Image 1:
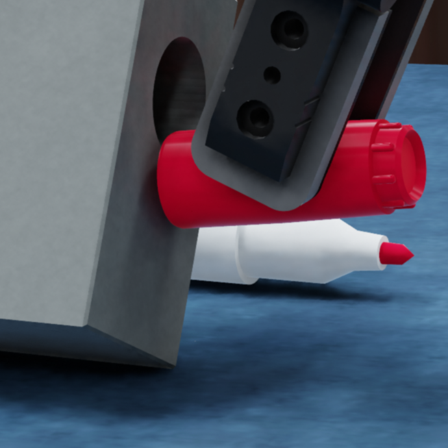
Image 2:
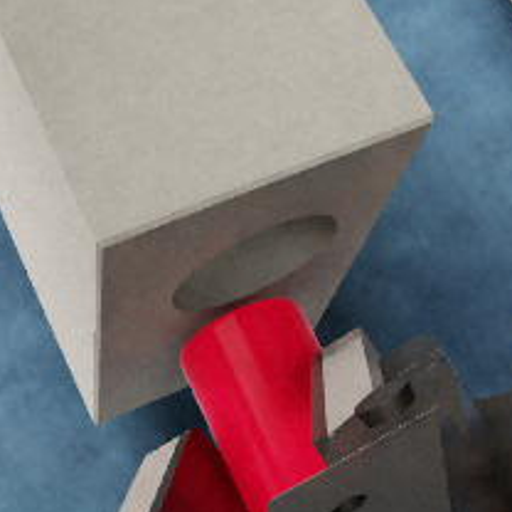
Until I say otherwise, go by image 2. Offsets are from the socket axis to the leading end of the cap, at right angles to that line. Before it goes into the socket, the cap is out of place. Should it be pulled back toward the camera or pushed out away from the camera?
Pulled back

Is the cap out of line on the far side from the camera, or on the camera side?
On the far side from the camera, 14.2 mm.

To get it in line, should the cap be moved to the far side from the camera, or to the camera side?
To the camera side, 14.2 mm.

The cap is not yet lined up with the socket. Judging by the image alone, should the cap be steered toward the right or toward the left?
Toward the right

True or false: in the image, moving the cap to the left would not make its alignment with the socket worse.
False

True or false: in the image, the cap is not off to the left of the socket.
False

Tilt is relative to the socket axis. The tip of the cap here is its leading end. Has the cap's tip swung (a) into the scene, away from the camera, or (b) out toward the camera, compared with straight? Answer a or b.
a

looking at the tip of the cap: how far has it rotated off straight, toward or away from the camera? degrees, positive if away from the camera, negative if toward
+7°

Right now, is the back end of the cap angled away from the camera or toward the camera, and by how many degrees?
Toward the camera, 7 degrees
